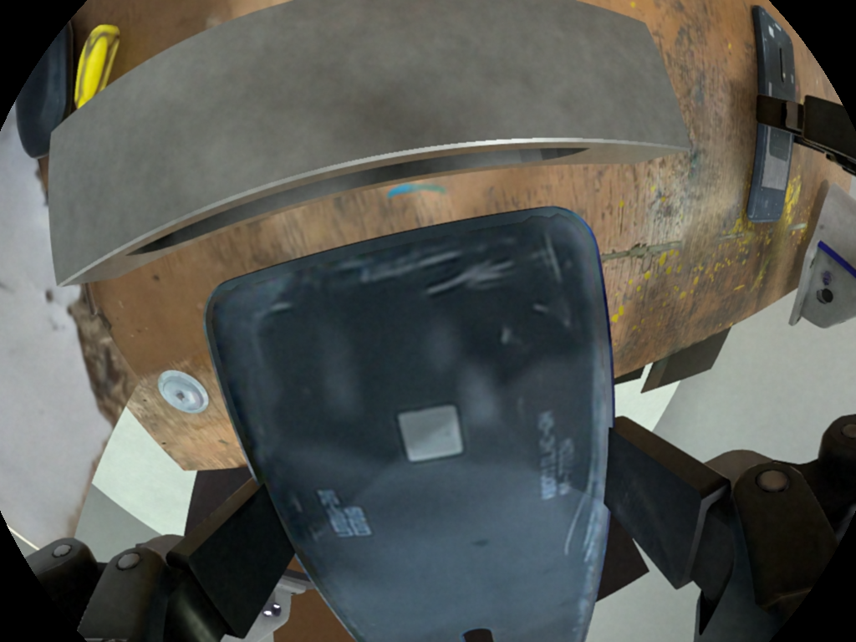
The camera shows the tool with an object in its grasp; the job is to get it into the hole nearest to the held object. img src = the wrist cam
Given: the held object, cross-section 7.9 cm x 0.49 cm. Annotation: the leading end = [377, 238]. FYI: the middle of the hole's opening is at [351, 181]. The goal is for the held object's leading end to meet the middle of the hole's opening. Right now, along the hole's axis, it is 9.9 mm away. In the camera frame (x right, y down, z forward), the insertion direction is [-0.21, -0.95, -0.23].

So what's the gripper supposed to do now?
Swing the object's rear end 7° farther from the camera, pivoting on its leading end. Roll it 9° clockwise, as seen from its rear end. Move the object 2 mm left and 5 mm closer to the camera. Then guide it straight in.
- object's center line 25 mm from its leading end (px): [407, 375]
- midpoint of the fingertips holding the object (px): [440, 480]
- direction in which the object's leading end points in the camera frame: [-0.21, -0.97, -0.11]
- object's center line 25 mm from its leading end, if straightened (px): [408, 370]
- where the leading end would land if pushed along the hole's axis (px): [366, 185]
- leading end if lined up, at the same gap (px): [363, 240]
